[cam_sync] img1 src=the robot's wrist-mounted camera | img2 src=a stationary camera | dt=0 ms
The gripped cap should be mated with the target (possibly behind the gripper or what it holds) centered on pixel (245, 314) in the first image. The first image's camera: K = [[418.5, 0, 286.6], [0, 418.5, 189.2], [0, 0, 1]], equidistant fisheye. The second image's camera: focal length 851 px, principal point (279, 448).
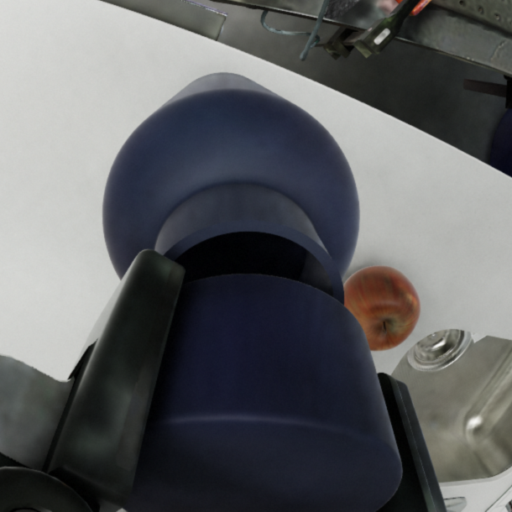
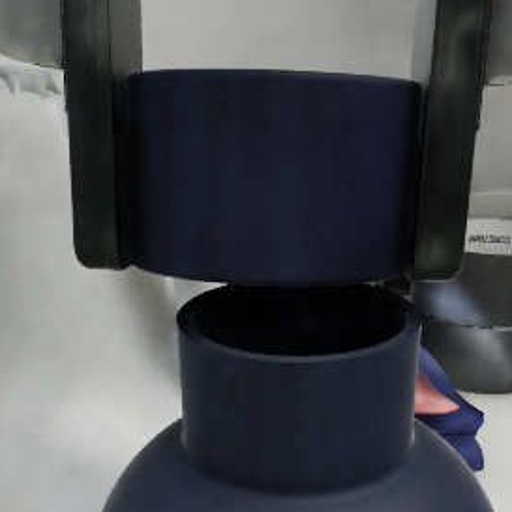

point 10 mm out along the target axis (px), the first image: (250, 349)
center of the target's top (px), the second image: (298, 313)

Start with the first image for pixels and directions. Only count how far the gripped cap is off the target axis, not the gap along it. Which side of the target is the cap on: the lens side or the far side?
the far side

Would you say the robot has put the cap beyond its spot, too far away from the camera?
Yes
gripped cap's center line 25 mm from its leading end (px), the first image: (246, 493)
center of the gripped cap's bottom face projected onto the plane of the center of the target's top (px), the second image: (270, 299)
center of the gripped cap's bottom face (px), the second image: (270, 265)

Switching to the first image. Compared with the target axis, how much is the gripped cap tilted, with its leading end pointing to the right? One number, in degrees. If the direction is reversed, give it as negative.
7

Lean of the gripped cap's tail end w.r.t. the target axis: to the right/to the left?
left

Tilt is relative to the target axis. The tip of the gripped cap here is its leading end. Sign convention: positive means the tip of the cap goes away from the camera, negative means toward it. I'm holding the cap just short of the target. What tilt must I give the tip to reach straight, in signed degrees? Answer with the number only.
6

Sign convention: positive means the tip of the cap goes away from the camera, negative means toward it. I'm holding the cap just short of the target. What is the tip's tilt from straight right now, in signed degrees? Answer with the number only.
-6
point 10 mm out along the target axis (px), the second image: (299, 247)
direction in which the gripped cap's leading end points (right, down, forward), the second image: [-0.03, 0.94, 0.34]
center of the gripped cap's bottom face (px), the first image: (248, 367)
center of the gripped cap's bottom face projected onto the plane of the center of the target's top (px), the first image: (245, 348)
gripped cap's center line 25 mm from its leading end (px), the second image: (275, 89)
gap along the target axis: 5.5 mm
